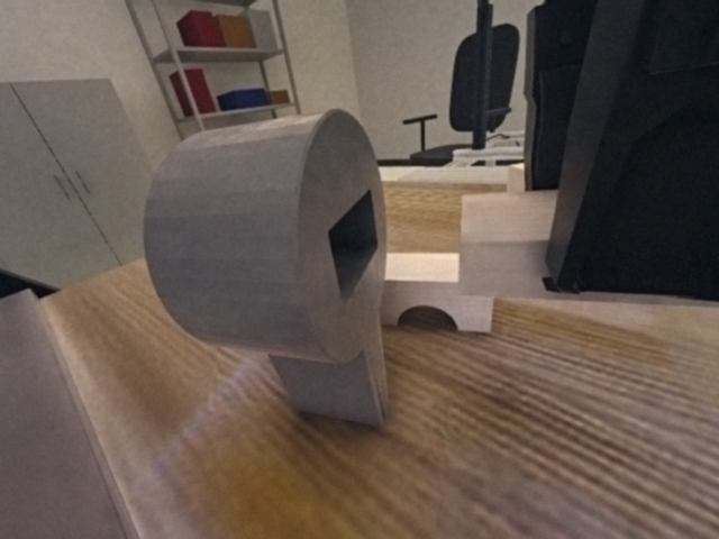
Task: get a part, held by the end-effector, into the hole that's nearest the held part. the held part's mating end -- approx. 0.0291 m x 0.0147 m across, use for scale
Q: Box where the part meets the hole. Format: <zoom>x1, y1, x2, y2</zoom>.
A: <zoom>290, 80, 600, 390</zoom>
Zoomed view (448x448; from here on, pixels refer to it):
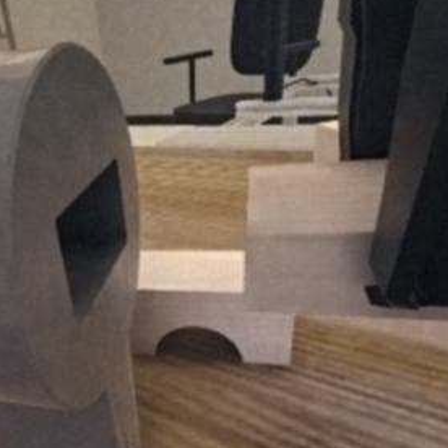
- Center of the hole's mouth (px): (99, 233)
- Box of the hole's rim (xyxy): [54, 156, 127, 330]
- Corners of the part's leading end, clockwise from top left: (248, 165), (247, 231), (243, 312), (244, 232)
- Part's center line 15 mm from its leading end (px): (339, 230)
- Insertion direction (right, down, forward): [-0.94, -0.02, 0.33]
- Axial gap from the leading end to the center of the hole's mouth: 26.4 mm
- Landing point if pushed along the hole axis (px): (107, 233)
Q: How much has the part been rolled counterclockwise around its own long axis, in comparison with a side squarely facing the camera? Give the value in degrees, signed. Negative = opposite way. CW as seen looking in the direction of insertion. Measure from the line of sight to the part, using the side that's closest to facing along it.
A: 27
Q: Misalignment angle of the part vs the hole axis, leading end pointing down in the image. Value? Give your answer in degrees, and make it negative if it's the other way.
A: 0
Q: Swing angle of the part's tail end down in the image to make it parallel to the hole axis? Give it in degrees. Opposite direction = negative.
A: 0
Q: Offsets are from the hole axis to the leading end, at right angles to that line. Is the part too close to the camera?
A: No.
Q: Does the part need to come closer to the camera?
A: Yes.
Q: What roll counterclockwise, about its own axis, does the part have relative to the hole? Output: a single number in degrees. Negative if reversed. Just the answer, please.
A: 3
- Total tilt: 0°
